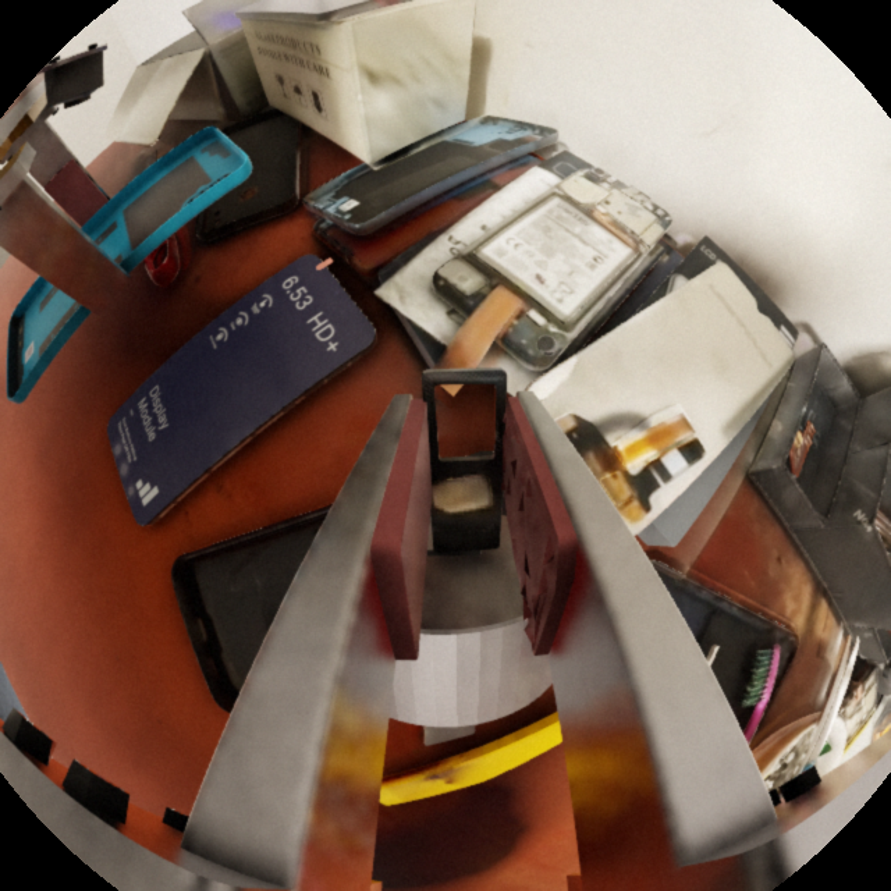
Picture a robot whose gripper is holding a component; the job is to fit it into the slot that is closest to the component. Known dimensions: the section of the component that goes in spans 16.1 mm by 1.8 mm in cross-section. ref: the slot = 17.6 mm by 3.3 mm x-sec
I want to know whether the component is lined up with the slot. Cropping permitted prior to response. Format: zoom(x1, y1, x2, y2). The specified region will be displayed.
zoom(330, 310, 630, 610)
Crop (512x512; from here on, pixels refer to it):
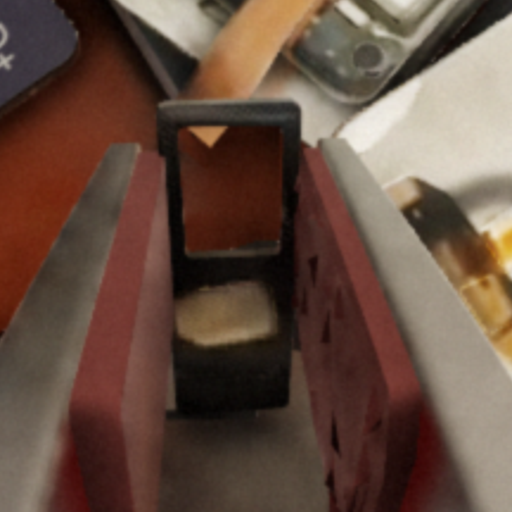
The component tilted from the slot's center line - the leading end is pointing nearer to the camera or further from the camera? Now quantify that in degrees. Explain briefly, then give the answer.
If it were straight, the component would be seen about 65° from end-on
It's seen about 46° from end-on
Its rear end leans 65 - 46 = 19° nearer to the camera, so its leading end points further from the camera
Answer: further, 19°
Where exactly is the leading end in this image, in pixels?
(232, 409)
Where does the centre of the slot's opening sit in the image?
(196, 414)
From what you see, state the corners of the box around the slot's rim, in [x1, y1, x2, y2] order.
[135, 408, 257, 420]
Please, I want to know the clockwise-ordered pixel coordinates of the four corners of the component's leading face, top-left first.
(176, 407), (287, 403), (289, 410), (176, 415)
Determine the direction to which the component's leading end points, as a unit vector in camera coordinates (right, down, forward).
[0.05, 0.88, 0.47]
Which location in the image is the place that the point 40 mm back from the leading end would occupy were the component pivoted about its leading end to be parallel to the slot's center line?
(229, 122)
